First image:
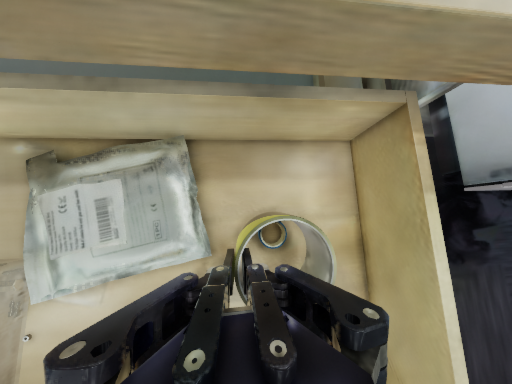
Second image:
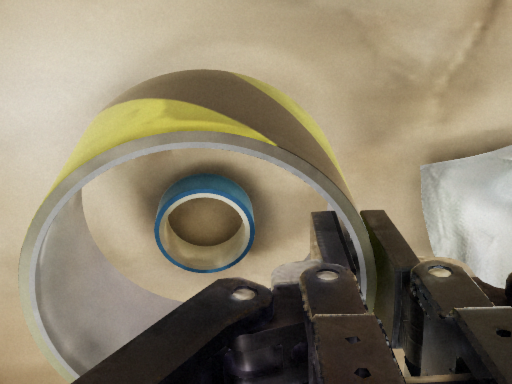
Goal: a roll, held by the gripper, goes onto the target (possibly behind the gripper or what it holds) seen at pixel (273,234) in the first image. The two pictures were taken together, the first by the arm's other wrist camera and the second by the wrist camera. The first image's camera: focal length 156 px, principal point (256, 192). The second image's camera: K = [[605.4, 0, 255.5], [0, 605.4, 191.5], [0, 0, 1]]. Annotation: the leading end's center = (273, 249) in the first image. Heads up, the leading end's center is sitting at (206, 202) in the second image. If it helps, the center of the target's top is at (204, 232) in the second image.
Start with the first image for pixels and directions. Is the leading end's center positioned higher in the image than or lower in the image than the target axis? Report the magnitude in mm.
16 mm lower
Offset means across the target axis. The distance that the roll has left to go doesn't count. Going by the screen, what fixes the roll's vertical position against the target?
Bring it higher
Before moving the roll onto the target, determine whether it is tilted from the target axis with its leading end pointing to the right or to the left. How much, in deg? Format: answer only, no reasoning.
0°
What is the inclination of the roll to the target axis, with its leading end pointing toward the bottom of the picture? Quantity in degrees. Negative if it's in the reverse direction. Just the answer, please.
-4
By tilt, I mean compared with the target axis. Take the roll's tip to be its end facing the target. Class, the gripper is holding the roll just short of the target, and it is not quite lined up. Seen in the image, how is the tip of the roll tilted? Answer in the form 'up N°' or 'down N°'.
up 4°
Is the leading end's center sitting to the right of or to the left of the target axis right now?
left
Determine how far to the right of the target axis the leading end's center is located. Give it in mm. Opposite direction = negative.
-1
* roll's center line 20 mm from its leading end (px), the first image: (277, 255)
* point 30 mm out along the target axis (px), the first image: (279, 238)
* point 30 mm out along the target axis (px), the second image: (202, 286)
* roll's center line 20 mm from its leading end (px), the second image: (204, 233)
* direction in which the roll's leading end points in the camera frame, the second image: [-0.05, -0.43, 0.90]
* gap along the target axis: 7 mm
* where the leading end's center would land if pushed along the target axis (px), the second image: (206, 191)
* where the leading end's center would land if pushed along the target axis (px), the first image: (272, 247)
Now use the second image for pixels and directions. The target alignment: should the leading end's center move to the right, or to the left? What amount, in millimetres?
0 mm
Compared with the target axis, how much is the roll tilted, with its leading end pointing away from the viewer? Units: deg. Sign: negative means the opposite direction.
3
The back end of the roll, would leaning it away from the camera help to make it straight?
Yes
